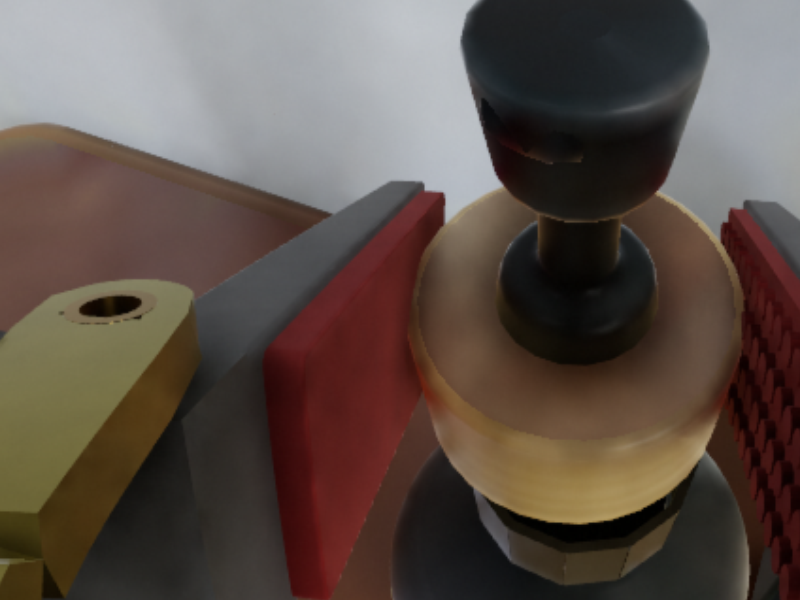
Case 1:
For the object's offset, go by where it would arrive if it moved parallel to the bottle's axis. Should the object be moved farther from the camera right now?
No

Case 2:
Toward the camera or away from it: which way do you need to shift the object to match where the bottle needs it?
Toward

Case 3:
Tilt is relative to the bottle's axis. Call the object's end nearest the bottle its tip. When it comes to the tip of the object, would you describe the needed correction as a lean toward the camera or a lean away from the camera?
Away

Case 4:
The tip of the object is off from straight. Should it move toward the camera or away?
away

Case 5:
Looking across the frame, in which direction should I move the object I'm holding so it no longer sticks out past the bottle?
To the right.
